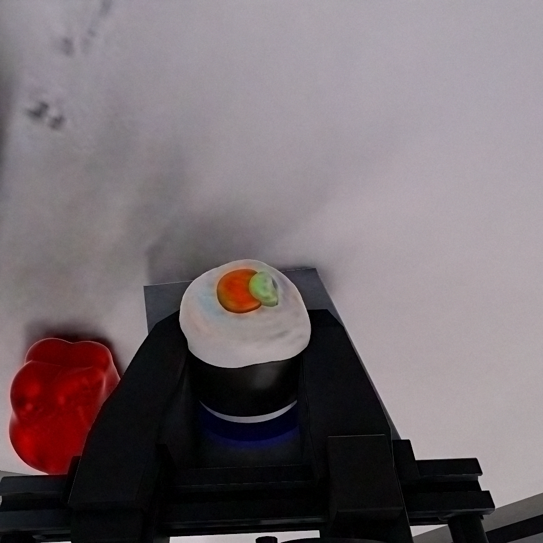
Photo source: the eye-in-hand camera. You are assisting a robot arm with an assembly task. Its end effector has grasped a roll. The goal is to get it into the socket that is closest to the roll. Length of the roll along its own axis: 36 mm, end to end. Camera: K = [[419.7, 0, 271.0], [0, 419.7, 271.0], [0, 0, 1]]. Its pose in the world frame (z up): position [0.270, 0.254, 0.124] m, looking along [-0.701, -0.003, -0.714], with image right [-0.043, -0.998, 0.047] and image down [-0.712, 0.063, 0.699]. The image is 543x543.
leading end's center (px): (249, 375)
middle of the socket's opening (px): (249, 385)
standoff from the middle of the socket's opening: 2.5 mm
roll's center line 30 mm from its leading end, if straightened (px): (261, 312)
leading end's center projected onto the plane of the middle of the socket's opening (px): (248, 379)
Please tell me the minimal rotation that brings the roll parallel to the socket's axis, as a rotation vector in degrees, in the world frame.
[0, -2, -7]
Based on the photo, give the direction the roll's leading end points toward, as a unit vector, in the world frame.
[-1.00, 0.05, 0.04]
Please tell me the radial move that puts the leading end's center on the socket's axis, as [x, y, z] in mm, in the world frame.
[0.0, -0.2, 2.0]
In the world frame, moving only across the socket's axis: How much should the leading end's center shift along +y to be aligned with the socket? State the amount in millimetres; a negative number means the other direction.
-0.2
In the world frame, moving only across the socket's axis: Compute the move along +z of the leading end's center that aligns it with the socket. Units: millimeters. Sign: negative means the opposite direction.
2.0
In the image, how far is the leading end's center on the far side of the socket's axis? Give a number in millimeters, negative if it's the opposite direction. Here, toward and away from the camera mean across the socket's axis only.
2.0
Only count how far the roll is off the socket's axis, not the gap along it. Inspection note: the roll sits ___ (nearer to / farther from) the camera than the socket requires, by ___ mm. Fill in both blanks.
Farther from, 2.0 mm
